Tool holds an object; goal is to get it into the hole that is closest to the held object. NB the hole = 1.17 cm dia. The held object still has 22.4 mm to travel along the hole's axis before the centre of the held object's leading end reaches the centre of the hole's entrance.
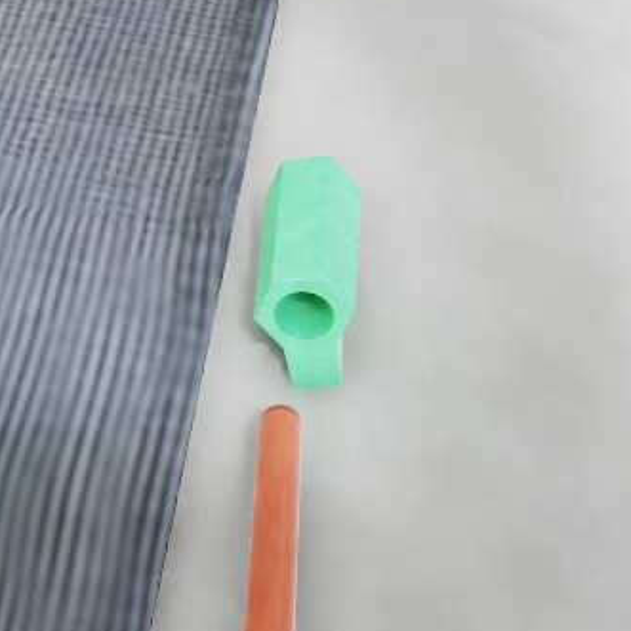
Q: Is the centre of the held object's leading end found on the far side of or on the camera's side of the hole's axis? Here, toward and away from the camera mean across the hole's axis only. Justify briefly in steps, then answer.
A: Leading end at (280, 422), hole at (304, 316)
Gap along the axis ≈ 22.4 mm
Pushed straight in, it lands at (288, 336)
Its miss has a component of 21.7 px away from the camera
Scale that way ≈ 3.97 px/mm
Offset = 21.7 / 3.97 = 5.5 mm
Answer: far side

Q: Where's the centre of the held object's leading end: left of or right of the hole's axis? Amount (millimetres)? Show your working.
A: Leading end at (280, 422), hole at (304, 316)
Gap along the axis ≈ 22.4 mm
Pushed straight in, it lands at (288, 336)
Its miss has a component of 14.4 px left
Scale that way ≈ 5.13 px/mm
Offset = 14.4 / 5.13 = 2.8 mm
Answer: left, 2.8 mm

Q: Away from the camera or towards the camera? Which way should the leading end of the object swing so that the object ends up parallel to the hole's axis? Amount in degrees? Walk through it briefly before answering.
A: If it were straight, the object would be seen about 47° from end-on
It's seen about 33° from end-on
Its back end leans 47 - 33 = 14° towards the camera, so its leading end points away from the camera
Answer: towards, 14°

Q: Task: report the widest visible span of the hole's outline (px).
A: 61 px

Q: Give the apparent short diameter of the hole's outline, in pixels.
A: 47 px

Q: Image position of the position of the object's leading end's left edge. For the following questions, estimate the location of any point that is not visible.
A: (259, 420)

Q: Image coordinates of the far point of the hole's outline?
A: (302, 339)

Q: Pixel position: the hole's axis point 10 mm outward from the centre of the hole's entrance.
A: (301, 354)
